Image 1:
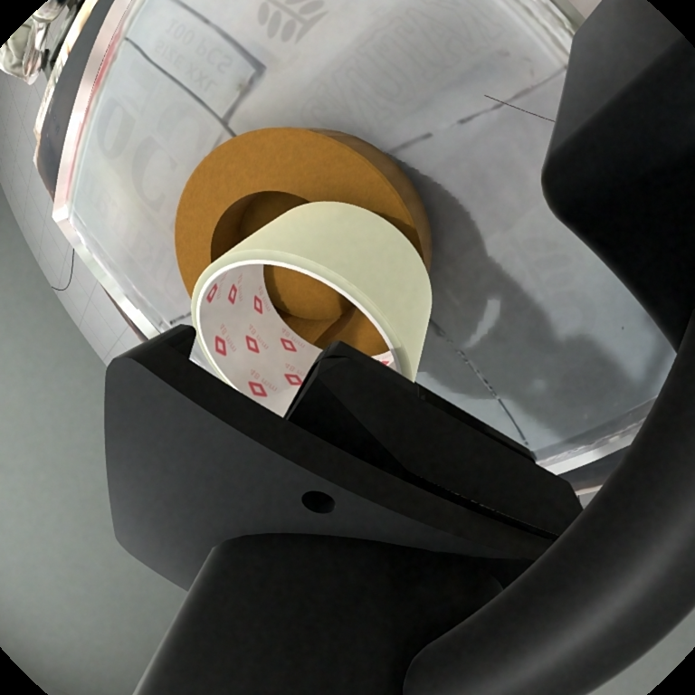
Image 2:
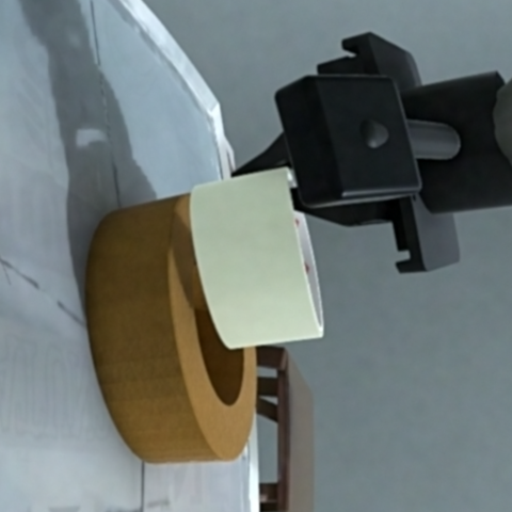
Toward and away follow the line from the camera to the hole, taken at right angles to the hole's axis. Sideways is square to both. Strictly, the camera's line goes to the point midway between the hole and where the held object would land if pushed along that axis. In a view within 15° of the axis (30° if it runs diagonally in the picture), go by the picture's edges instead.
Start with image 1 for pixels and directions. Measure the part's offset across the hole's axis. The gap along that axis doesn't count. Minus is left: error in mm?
26.3 mm
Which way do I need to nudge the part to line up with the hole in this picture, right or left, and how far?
Left, 26.3 mm
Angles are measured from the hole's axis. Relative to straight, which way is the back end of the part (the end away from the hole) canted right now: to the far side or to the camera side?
Far side
